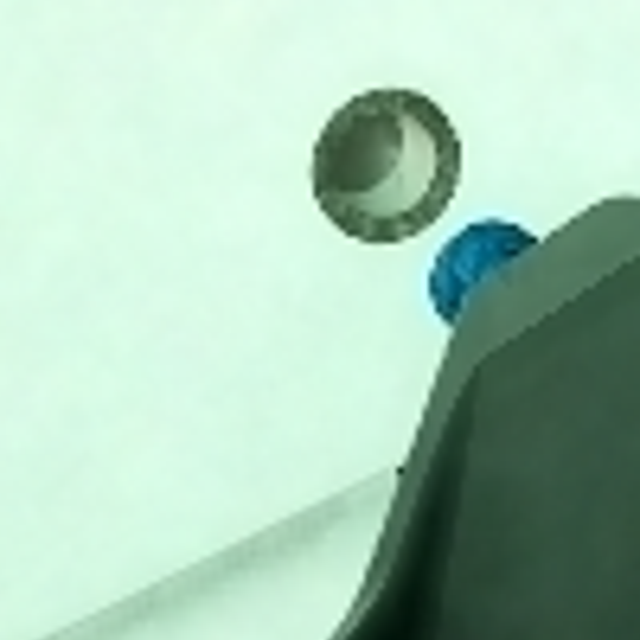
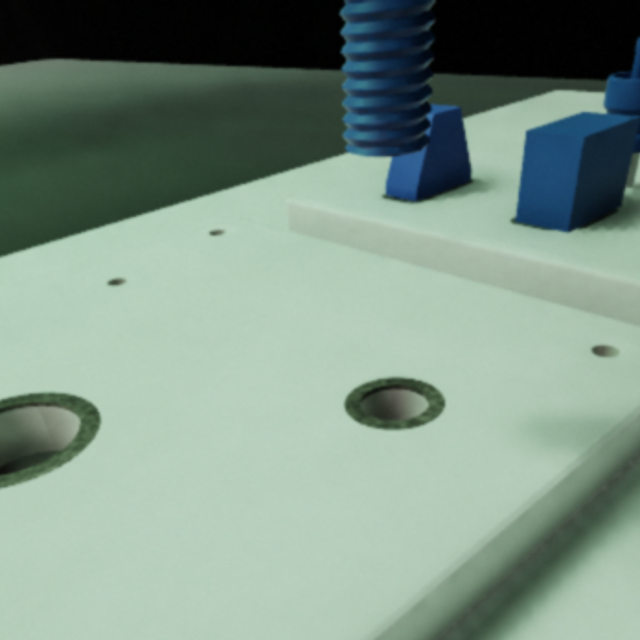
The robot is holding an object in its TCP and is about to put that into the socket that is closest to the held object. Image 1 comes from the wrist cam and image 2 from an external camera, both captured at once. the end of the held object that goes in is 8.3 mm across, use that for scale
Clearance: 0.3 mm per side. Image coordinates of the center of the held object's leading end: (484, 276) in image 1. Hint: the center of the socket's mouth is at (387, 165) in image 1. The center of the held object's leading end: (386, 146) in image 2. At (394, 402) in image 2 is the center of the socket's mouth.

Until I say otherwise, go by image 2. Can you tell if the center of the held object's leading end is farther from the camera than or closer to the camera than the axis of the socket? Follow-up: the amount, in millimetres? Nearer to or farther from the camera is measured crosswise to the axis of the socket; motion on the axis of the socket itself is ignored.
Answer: closer, 2.3 mm

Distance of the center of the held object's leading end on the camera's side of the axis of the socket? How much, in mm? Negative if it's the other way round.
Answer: 2.3

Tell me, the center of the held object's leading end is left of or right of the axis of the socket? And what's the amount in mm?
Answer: left, 0.9 mm

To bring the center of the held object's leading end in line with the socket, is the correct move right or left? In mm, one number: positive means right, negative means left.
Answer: 0.9

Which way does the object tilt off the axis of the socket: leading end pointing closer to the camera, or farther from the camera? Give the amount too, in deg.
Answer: farther, 1 degree

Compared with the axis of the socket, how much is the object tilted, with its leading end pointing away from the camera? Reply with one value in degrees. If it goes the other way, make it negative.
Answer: 1
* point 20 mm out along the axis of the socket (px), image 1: (466, 221)
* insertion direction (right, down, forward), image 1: [-0.33, -0.03, 0.94]
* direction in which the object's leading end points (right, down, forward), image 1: [-0.32, -0.05, 0.95]
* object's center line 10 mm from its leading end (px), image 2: (386, 11)
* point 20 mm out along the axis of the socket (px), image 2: (395, 238)
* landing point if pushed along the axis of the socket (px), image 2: (387, 411)
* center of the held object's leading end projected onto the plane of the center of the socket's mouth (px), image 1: (364, 186)
